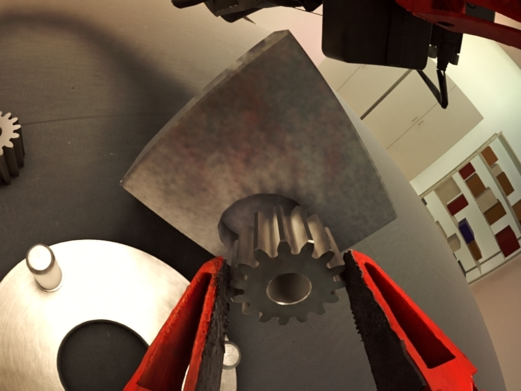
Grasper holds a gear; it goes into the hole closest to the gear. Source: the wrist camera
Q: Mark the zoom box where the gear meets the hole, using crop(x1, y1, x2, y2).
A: crop(190, 140, 410, 360)
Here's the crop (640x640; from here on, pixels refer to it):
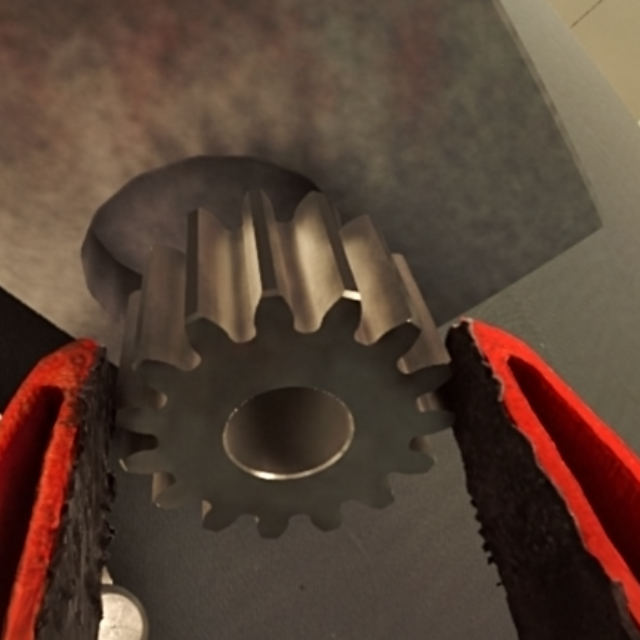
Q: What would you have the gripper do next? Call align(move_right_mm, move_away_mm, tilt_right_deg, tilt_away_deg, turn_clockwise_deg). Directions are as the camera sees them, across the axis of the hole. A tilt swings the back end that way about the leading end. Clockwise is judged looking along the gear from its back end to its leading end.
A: align(-7.6, 0.2, 2, 14, 0)
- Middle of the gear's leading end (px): (271, 315)
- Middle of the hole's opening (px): (214, 262)
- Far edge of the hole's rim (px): (229, 345)
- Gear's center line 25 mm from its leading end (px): (288, 433)
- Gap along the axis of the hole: 13.2 mm
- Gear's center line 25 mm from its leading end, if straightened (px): (297, 460)
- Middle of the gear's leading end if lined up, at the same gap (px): (221, 324)
